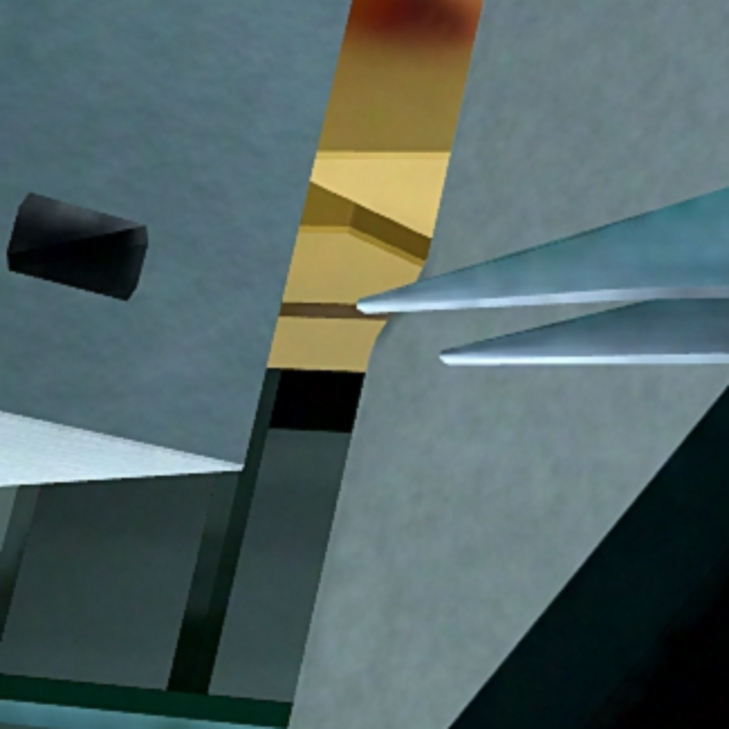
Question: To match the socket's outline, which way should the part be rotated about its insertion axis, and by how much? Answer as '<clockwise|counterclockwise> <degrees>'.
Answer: counterclockwise 15.6
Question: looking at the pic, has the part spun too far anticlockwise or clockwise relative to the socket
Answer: clockwise
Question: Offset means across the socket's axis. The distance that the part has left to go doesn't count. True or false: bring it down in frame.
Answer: False
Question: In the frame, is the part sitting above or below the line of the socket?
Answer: Below
